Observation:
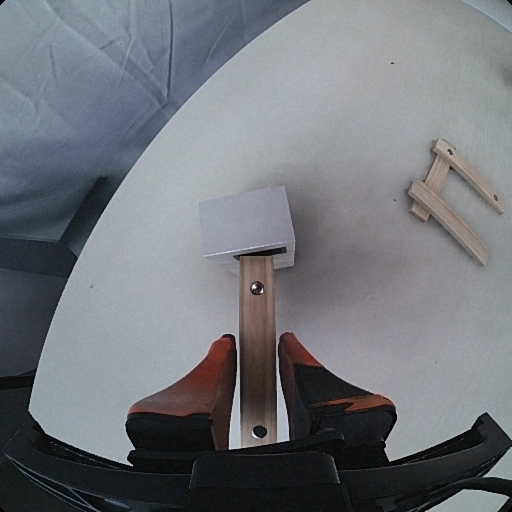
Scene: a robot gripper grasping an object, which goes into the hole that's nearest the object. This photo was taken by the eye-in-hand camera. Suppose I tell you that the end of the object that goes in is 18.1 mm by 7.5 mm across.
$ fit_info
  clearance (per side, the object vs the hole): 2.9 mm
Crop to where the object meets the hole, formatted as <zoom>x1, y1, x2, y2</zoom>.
<zoom>170, 190, 350, 370</zoom>
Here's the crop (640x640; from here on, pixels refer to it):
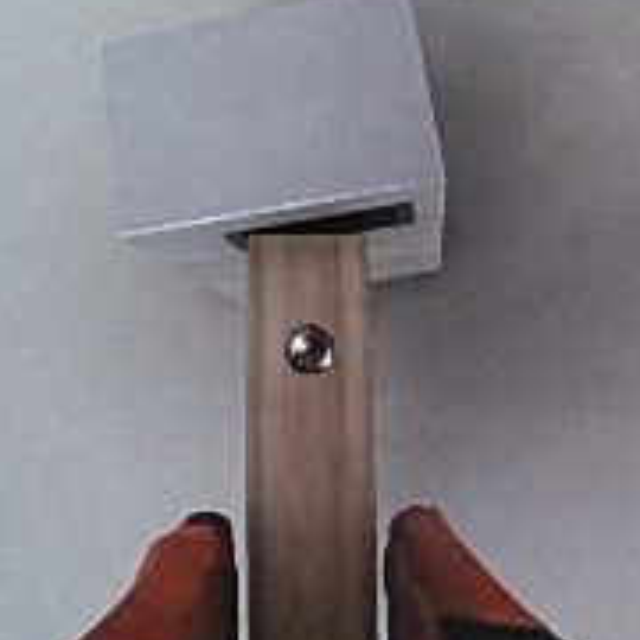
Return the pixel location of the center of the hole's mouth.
(322, 228)
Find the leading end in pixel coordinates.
(306, 242)
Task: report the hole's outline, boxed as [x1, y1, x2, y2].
[238, 205, 399, 248]
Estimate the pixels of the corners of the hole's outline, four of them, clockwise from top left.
(238, 232), (396, 205), (399, 223), (255, 248)
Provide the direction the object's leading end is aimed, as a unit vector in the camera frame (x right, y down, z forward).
[-0.01, -0.93, 0.36]
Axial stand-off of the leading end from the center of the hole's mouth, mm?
1.8 mm
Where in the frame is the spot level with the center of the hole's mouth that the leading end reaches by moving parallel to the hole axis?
(304, 230)
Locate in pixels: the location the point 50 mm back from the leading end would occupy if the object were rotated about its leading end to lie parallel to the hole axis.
(353, 563)
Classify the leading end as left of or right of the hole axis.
left
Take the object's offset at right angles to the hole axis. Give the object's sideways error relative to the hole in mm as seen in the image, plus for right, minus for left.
-2.7 mm
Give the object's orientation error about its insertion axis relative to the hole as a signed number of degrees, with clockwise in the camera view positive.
11.1°
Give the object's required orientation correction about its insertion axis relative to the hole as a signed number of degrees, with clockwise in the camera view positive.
-11.1°
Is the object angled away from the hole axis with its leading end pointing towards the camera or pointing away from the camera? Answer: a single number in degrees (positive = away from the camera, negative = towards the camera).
+9.3
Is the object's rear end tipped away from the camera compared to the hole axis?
no
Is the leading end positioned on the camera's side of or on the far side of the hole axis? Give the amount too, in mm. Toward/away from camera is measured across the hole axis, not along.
Can't tell exactly from this view: somewhere between 8.0 mm to the camera's side and 3.0 mm to the far side. I'd look again from closer, or from another side.
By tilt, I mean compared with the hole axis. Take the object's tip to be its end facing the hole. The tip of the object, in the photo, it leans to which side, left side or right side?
right
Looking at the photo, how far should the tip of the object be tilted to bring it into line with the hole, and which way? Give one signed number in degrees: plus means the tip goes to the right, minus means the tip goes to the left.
-6.9°
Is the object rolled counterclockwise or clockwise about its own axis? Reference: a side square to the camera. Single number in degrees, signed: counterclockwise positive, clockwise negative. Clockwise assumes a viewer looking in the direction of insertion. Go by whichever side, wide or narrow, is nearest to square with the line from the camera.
-2.8
